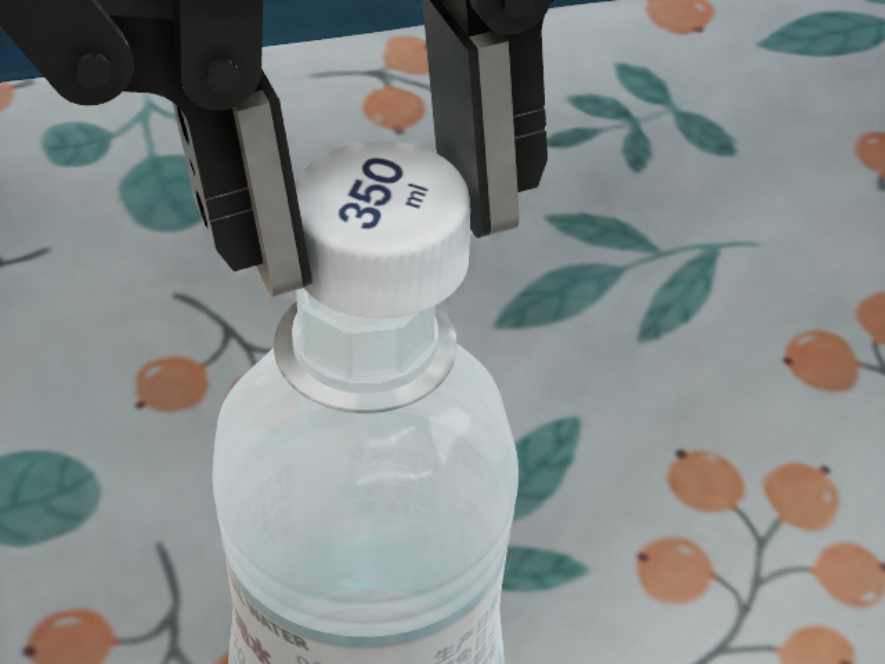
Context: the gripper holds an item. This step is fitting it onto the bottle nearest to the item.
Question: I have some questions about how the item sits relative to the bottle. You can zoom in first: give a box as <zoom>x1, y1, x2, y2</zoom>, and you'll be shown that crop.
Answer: <zoom>220, 120, 530, 430</zoom>
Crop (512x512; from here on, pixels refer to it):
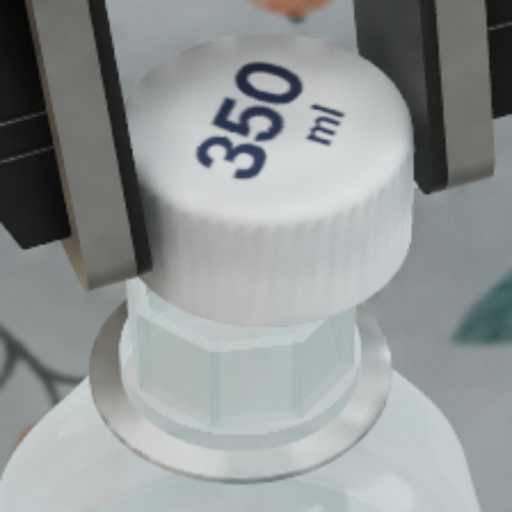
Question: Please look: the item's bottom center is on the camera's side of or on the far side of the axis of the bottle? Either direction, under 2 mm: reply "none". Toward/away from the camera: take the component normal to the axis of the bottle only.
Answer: none
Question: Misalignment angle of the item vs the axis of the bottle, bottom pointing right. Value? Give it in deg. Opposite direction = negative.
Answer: 1
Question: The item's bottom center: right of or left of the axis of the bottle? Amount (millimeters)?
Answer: right, 2.8 mm
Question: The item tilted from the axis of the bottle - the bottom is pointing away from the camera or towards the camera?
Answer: towards
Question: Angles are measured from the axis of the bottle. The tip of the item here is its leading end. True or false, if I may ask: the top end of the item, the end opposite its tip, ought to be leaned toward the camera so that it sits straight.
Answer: True
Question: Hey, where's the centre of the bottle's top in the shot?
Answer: (239, 270)
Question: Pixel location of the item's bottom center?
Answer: (266, 229)
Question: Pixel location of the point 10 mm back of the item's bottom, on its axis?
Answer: (265, 154)
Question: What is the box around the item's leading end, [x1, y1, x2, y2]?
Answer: [121, 136, 411, 328]
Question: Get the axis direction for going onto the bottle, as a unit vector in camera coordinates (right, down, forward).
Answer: [-0.02, 0.70, 0.71]
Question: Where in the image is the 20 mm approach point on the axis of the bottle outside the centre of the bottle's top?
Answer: (238, 124)
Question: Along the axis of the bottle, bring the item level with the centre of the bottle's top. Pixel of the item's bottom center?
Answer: (266, 273)
